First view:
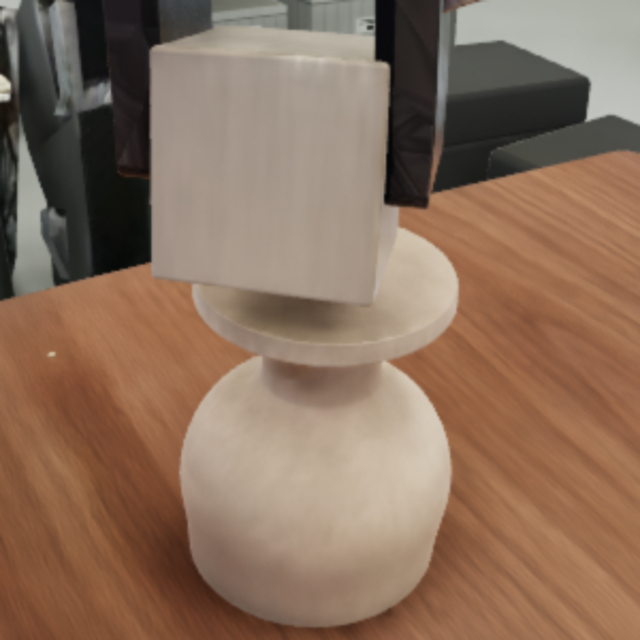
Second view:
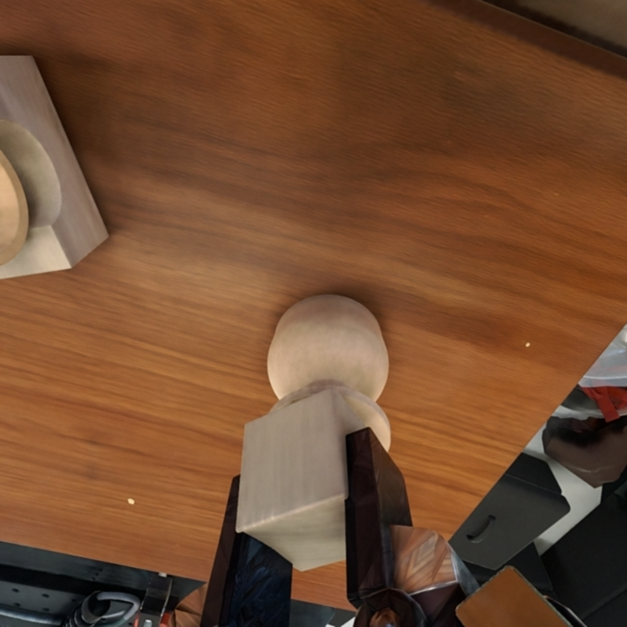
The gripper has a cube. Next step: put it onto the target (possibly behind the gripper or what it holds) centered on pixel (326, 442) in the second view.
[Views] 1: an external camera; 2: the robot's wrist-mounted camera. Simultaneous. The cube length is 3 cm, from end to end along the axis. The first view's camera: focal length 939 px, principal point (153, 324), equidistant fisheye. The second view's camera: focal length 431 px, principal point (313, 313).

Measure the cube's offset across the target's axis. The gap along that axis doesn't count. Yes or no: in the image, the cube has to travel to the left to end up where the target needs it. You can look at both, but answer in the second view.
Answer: No
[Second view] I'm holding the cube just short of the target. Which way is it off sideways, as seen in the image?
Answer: Left.
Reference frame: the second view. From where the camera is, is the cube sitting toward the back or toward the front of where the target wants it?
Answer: front
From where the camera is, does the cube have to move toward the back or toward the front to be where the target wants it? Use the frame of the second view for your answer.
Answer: back
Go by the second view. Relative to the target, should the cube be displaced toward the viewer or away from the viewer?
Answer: Away from the viewer
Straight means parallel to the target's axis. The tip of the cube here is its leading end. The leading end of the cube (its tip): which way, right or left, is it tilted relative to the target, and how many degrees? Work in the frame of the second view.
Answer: Left, 4°
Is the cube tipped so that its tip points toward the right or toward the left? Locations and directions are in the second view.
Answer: Its tip points toward the left.
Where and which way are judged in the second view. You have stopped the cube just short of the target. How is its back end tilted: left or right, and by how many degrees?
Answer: Right, 4°
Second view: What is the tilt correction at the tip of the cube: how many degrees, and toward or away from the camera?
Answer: 8° away from the camera
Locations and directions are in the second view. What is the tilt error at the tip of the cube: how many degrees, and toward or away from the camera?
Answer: 8° toward the camera
